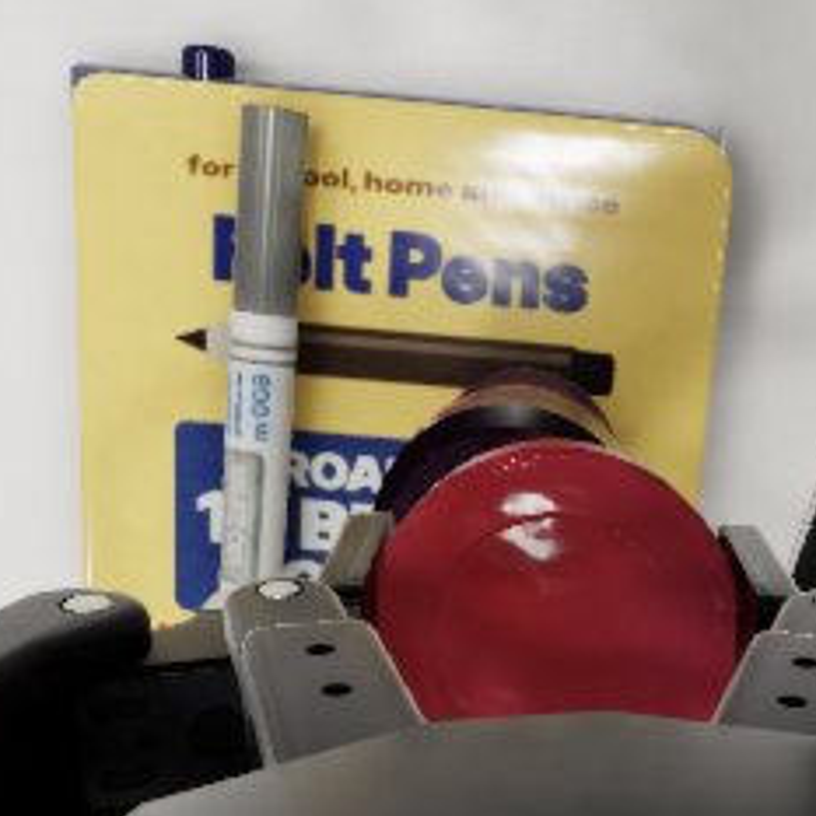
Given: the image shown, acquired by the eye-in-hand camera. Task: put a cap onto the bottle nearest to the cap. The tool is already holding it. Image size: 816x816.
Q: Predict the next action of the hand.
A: Swing the cap's rear end 5° toward the bottom of the picture, pivoting on its leading end. Shift the cap 8.8 mm left and 0.6 mm toward the top of the picture. Then guide it straight on.
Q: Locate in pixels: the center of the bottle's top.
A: [505, 557]
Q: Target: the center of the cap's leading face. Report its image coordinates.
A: [554, 610]
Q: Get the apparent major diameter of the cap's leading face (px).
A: 339 px
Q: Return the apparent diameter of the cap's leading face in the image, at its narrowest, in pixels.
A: 331 px
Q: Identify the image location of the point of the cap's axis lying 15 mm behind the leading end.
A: [555, 630]
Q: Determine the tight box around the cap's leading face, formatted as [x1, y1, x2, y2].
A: [383, 438, 722, 772]
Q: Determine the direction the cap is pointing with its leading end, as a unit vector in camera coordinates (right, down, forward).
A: [-0.06, -0.20, 0.98]
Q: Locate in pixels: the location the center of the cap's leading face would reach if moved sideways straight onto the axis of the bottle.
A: [494, 606]
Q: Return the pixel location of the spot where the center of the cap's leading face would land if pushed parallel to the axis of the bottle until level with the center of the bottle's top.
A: [556, 560]
